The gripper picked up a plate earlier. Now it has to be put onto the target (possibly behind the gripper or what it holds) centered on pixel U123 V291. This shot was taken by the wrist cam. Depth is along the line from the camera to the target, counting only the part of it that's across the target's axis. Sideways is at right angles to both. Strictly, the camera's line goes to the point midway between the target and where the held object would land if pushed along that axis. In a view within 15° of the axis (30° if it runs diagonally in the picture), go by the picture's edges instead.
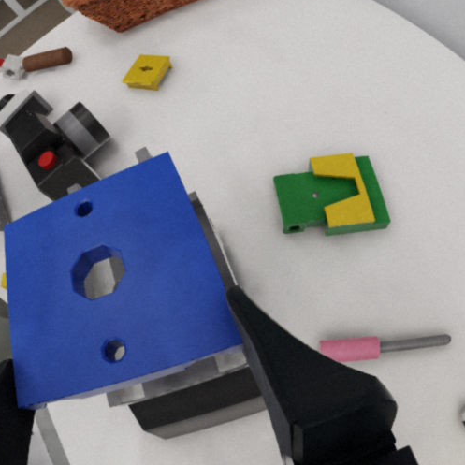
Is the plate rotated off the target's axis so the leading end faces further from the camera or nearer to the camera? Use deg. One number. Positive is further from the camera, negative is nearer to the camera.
1
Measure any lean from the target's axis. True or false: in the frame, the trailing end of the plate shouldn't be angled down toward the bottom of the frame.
False
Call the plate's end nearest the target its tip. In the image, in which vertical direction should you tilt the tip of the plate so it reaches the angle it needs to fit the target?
Up
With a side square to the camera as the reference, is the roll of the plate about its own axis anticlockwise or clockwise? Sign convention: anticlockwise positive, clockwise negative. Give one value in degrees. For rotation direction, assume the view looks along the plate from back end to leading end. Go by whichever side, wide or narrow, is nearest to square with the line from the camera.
-30
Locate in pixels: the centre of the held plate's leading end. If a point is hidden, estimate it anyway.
(108, 282)
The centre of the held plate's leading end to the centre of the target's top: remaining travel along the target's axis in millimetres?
14.4 mm
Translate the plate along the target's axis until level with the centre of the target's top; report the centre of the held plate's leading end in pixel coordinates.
(123, 290)
